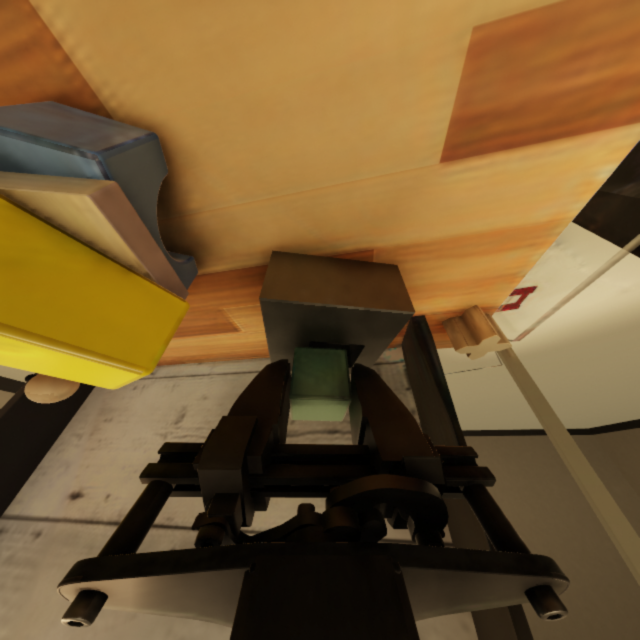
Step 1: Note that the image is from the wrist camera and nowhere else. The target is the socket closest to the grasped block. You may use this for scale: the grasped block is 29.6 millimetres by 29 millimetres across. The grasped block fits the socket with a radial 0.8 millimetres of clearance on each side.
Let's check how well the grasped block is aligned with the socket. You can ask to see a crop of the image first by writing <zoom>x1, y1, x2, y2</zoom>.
<zoom>240, 300, 410, 470</zoom>
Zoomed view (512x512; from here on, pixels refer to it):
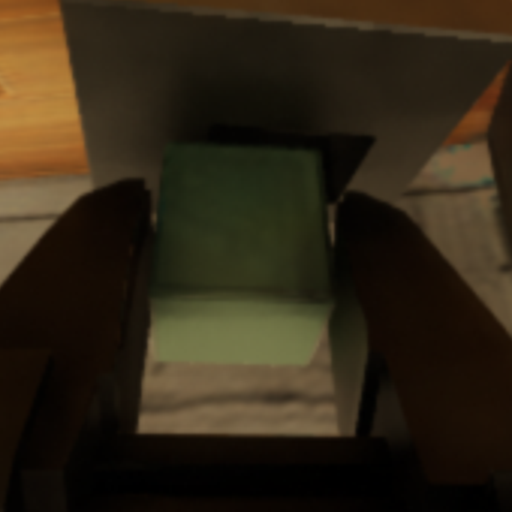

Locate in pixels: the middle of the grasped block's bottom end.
(238, 185)

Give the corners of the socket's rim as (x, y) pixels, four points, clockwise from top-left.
(209, 123), (378, 136), (336, 204), (198, 196)

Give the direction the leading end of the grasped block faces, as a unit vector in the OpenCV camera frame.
[0.00, -0.69, 0.72]

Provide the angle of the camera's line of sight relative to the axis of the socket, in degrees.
63°

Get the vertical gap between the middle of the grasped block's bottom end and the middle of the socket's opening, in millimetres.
2.2 mm

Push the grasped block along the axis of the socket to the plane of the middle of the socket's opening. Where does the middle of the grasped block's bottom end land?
(238, 175)

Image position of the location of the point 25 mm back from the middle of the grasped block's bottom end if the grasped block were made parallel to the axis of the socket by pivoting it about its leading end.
(236, 314)

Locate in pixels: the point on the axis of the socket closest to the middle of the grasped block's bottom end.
(280, 178)

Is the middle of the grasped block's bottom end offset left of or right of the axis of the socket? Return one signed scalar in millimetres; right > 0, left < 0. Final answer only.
-8.6

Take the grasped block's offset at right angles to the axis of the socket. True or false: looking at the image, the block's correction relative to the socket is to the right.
True

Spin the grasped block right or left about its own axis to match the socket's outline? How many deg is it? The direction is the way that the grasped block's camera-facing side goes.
right, 3°

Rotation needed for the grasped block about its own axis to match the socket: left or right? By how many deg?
right, 3°

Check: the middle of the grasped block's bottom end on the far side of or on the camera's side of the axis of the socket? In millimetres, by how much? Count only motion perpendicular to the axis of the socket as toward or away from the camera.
far side, 2.8 mm

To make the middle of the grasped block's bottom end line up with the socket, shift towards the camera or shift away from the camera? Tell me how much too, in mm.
towards, 2.8 mm

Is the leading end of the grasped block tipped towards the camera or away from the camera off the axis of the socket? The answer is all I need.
away
